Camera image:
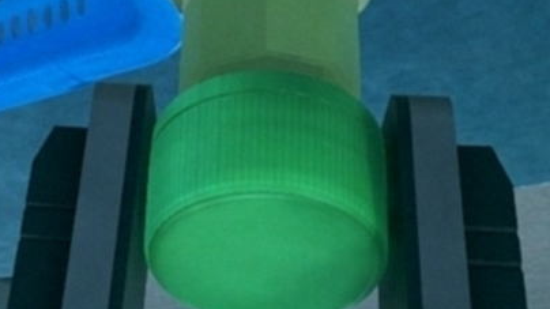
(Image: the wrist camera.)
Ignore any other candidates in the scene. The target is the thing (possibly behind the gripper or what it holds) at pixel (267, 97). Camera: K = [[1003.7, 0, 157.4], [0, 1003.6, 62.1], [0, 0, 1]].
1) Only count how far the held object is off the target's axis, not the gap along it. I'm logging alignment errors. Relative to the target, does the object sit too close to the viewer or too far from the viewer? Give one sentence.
It sits too close to the viewer.
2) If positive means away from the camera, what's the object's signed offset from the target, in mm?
-2.9 mm
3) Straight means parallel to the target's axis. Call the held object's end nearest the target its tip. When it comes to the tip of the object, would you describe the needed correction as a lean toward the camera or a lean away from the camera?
Toward
